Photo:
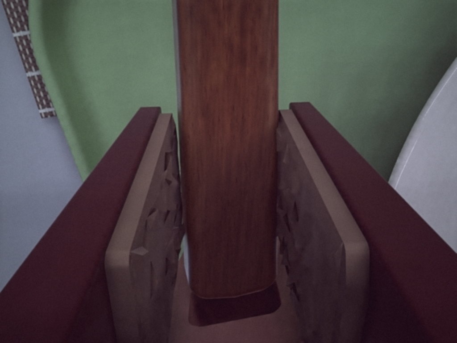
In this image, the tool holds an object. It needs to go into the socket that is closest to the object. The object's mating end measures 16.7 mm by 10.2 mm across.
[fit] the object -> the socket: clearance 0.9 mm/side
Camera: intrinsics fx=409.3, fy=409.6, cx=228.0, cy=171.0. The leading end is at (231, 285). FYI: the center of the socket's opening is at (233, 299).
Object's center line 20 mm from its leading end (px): (228, 193)
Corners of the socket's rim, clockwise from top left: (190, 288), (275, 272), (283, 311), (186, 329)
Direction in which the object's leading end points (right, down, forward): [0.03, 0.92, 0.38]
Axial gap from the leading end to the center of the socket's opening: 3.9 mm
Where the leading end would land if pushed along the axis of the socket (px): (235, 301)
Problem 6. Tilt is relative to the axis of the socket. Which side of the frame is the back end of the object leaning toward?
Right
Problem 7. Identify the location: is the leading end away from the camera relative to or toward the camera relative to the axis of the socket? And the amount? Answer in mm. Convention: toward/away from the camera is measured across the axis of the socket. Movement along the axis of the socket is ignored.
Toward, 0.8 mm
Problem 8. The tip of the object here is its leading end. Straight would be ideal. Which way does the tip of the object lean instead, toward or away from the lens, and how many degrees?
Away from the lens, 2°
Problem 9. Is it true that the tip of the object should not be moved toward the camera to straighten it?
No
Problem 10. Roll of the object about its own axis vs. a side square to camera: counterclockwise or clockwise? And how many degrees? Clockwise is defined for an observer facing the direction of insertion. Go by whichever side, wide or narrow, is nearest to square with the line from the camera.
Counterclockwise, 12°
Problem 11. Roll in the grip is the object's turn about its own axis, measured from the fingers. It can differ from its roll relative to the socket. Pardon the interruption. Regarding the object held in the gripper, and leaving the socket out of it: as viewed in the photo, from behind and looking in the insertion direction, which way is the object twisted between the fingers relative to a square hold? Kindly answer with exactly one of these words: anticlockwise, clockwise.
anticlockwise
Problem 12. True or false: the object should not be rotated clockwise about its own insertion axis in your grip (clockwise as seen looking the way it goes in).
False
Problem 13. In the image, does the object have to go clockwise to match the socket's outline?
Yes.
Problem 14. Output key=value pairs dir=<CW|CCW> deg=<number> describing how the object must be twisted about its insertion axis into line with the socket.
dir=CW deg=11
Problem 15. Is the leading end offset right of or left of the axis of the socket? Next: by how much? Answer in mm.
Right, 0.2 mm
